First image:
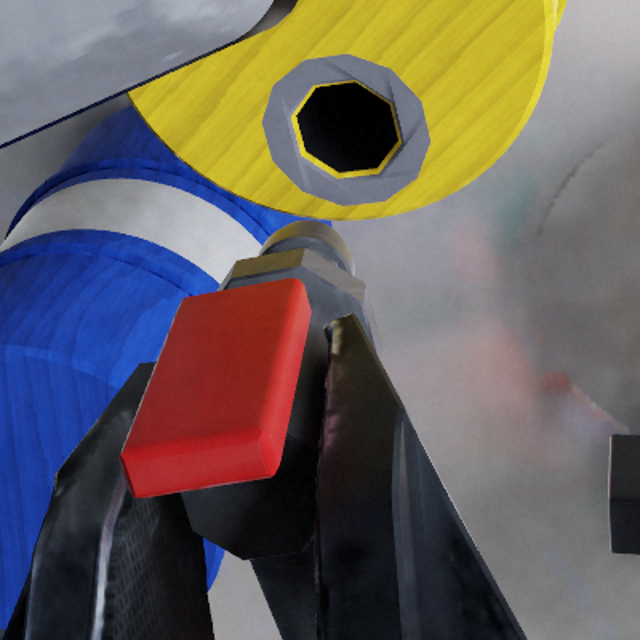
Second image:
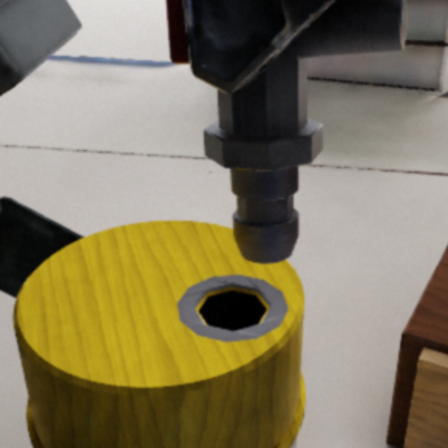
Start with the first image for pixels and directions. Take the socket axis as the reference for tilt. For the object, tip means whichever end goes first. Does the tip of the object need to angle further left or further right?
Further right
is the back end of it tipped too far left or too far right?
right
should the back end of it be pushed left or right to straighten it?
left
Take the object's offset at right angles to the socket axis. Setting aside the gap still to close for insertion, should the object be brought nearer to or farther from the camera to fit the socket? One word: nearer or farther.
nearer
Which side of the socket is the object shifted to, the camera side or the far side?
The far side, 8.7 mm.
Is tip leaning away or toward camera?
away
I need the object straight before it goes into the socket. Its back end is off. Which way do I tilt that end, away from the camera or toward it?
Away from the camera.
